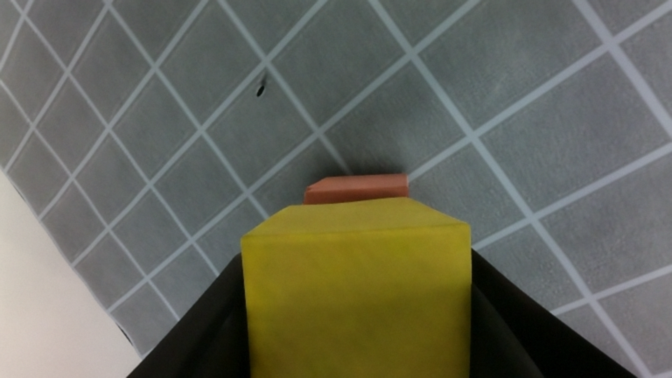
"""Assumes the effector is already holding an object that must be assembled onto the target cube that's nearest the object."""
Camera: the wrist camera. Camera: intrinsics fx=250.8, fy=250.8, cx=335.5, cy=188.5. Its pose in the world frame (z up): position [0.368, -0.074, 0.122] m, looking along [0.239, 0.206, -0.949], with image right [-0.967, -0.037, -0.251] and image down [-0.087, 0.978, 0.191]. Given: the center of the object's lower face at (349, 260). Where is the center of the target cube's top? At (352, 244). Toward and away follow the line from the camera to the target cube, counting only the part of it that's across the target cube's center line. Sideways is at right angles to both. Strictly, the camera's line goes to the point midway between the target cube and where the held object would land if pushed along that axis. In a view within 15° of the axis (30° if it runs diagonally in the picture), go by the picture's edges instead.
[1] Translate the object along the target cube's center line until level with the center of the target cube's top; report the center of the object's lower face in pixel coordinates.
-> (354, 250)
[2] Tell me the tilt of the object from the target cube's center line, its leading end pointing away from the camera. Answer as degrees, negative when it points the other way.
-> 12
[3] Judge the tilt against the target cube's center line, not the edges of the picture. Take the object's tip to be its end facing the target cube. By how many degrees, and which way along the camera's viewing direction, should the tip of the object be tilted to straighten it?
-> 12° toward the camera
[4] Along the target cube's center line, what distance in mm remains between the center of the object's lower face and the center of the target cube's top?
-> 6.7 mm
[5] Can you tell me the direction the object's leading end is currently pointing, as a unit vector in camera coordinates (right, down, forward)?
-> [0.04, -0.06, 1.00]
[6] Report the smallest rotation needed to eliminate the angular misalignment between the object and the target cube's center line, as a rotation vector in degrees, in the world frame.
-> [-8, 12, 0]
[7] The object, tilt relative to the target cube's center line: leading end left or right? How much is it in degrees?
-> 9° left
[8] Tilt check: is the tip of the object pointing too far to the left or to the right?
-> left
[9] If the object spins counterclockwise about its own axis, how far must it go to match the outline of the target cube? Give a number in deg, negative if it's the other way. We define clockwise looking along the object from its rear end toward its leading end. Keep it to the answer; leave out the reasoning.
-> 2
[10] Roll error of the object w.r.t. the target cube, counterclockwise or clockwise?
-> Clockwise
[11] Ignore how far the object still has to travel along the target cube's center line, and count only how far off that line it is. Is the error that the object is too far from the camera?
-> Yes
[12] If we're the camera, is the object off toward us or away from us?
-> away from us
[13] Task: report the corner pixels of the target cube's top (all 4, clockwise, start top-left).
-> (292, 192), (408, 185), (414, 298), (306, 292)
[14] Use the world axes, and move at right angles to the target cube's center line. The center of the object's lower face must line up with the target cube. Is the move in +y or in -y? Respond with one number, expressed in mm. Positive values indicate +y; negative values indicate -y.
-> -2.0
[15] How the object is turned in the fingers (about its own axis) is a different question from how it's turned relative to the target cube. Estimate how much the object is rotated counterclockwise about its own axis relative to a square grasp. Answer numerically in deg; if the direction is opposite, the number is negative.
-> -1
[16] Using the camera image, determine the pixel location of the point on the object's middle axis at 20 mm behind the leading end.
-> (351, 293)
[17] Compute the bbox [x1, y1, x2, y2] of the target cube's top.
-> [292, 185, 414, 298]
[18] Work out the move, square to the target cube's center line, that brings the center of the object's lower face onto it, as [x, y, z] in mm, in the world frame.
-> [0.7, -2.0, 0.0]
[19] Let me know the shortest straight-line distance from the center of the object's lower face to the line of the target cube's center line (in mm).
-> 2.1
